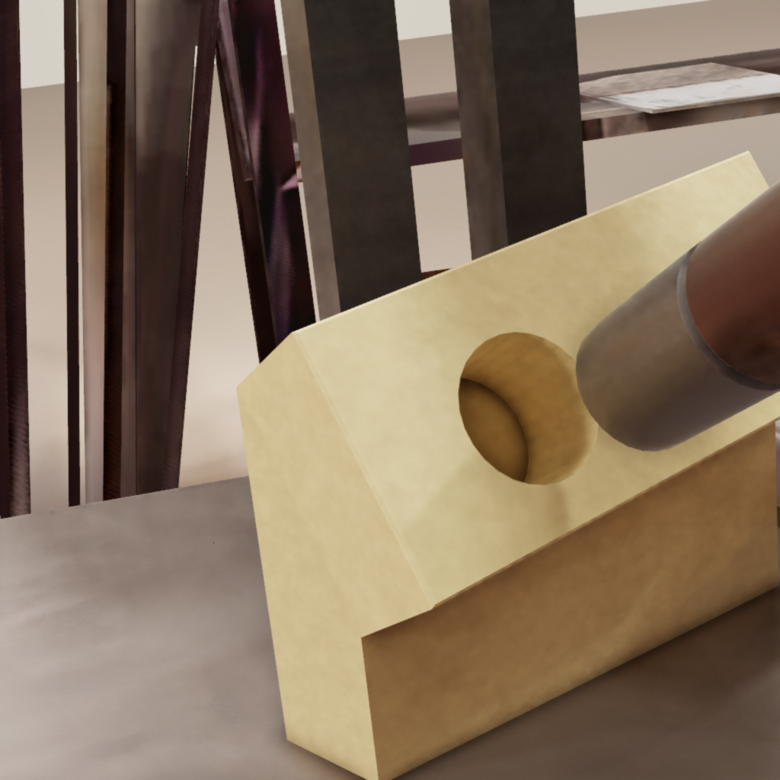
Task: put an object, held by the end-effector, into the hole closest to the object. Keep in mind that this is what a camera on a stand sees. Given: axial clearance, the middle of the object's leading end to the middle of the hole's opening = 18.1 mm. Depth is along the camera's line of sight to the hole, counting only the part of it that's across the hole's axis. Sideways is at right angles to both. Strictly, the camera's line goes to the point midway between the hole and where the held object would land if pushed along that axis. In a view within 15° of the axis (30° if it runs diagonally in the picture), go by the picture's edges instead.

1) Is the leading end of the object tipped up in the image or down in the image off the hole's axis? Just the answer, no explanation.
down

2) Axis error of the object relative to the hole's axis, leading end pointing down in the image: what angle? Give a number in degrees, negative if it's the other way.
2.6

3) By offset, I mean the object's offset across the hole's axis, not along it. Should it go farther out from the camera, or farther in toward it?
Farther in toward the camera, 10 mm.

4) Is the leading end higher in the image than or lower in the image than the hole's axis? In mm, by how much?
6 mm lower

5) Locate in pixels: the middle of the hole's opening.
(529, 407)

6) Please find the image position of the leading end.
(634, 385)

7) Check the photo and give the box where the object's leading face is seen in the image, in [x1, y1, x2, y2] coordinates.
[571, 319, 694, 454]

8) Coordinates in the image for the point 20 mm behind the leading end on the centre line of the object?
(697, 344)

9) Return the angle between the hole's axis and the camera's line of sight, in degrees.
34.6

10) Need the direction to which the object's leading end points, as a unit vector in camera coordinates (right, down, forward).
[-0.39, 0.35, 0.85]

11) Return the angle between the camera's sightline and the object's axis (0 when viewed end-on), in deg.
39.6

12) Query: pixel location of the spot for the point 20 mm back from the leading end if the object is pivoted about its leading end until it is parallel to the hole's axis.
(698, 350)

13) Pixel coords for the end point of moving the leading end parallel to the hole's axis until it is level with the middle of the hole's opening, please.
(582, 414)

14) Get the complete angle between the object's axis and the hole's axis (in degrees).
2.8
